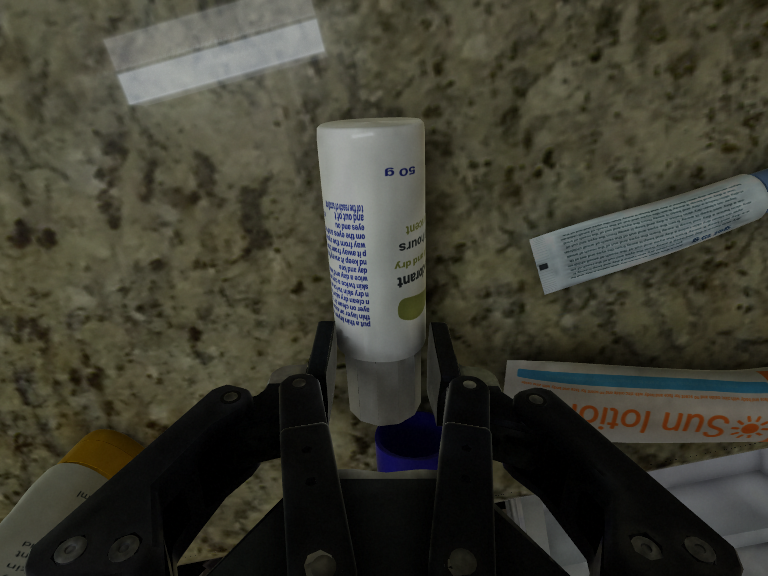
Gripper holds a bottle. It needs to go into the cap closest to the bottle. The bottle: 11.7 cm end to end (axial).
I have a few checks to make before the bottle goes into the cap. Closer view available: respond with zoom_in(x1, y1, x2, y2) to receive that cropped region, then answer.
zoom_in(170, 156, 590, 576)
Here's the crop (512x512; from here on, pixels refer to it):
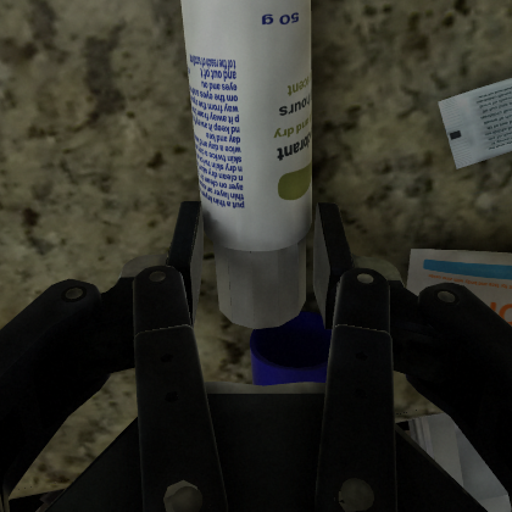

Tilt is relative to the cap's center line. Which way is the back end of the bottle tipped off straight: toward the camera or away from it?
The back end is tipped toward the camera.

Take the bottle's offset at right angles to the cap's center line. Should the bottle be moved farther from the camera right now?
Yes
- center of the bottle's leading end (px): (261, 297)
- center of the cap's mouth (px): (297, 337)
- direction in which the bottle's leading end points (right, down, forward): [0.04, 0.90, 0.44]
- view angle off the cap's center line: 53°
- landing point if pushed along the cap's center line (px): (263, 343)
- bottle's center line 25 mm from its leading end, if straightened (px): (259, 236)
